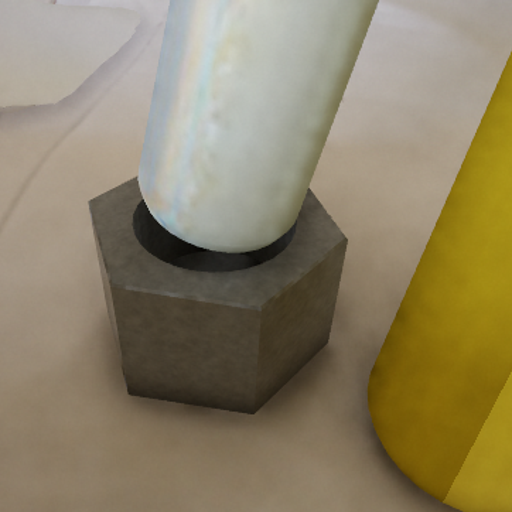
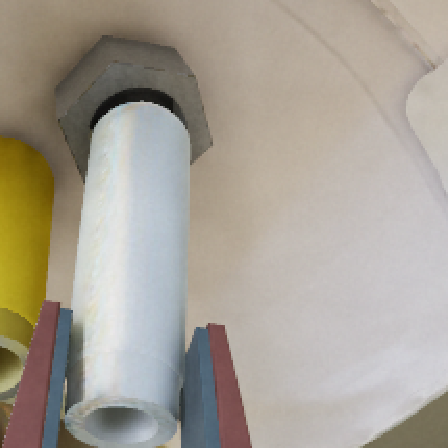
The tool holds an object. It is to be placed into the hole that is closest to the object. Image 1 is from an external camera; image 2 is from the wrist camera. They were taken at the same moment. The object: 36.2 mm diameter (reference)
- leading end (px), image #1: (217, 198)
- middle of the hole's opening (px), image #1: (215, 218)
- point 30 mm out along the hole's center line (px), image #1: (215, 94)
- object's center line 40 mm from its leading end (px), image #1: (265, 29)
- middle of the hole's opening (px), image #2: (138, 132)
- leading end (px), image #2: (140, 139)
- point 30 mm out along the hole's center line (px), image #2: (151, 169)
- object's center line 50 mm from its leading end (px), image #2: (134, 228)
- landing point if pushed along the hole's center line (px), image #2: (138, 134)
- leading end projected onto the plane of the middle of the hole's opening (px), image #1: (217, 216)
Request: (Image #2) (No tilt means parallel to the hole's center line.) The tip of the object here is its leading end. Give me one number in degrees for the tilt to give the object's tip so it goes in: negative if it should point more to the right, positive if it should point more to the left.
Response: +13°
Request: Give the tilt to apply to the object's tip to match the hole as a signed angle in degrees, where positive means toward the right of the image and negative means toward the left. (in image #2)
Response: -13°
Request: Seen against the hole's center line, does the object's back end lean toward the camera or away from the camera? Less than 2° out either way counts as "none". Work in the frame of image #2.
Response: away
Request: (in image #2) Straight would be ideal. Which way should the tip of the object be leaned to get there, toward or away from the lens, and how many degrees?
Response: Away from the lens, 4°
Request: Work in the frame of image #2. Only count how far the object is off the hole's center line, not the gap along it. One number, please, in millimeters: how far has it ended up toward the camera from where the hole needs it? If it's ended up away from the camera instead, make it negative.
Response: -0.8 mm
